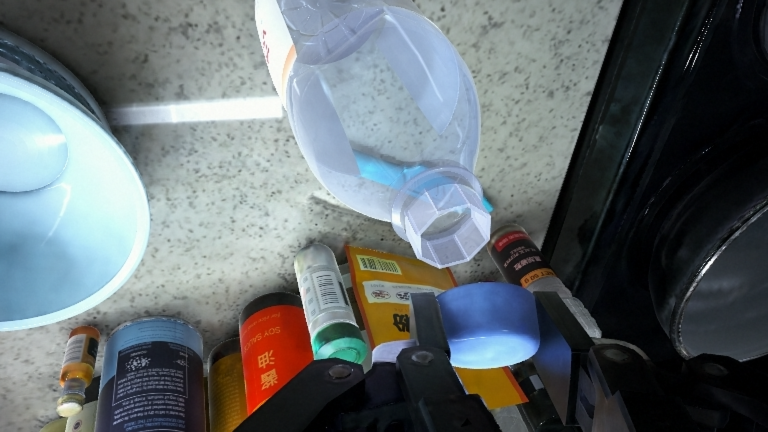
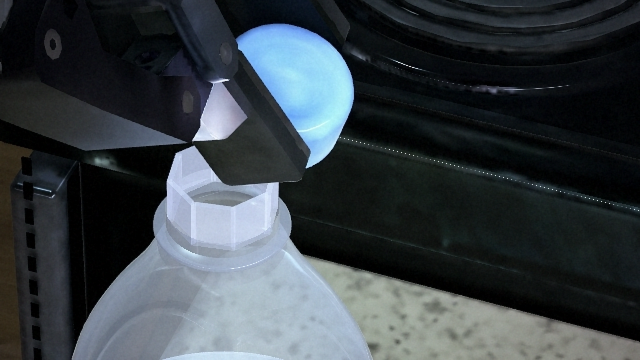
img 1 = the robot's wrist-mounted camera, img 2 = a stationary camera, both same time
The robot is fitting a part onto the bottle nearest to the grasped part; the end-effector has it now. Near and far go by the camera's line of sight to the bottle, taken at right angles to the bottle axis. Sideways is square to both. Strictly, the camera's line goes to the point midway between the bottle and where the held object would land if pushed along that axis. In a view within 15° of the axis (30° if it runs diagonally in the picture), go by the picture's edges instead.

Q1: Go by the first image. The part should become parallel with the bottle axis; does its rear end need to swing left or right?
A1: right
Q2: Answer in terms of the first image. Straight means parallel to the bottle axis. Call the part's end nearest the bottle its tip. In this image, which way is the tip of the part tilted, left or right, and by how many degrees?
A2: Right, 20 degrees
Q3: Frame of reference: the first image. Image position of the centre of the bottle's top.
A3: (454, 237)
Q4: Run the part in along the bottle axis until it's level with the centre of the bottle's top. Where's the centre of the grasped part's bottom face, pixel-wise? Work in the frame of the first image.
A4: (457, 262)
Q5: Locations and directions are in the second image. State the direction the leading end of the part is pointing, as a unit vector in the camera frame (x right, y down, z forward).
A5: [-0.26, 0.49, 0.83]
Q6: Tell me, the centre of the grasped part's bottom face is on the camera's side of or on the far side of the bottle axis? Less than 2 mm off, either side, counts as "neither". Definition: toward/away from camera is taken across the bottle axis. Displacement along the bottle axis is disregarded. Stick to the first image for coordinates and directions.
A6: far side
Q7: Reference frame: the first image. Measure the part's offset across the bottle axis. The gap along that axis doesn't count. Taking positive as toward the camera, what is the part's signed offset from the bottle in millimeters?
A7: -11.2 mm
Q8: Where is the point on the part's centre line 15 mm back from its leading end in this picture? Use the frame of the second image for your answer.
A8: (289, 78)
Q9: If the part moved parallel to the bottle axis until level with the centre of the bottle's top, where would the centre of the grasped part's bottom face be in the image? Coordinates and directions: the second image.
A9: (272, 176)
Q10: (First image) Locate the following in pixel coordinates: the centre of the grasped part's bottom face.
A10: (481, 304)
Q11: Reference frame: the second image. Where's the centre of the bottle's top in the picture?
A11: (223, 173)
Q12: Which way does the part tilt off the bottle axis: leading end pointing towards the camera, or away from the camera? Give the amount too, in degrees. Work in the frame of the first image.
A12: towards, 11°
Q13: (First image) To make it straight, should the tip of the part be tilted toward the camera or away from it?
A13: The tip should be tilted 11° away from the camera.
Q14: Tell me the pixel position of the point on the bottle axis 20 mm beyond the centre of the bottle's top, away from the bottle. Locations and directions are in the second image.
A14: (223, 108)
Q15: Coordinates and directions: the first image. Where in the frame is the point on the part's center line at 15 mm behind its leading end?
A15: (486, 352)
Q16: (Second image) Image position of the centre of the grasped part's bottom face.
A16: (273, 112)
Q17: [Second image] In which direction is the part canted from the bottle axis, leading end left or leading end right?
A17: left
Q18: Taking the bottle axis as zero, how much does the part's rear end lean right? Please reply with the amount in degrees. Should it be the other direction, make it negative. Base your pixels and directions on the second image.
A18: 14
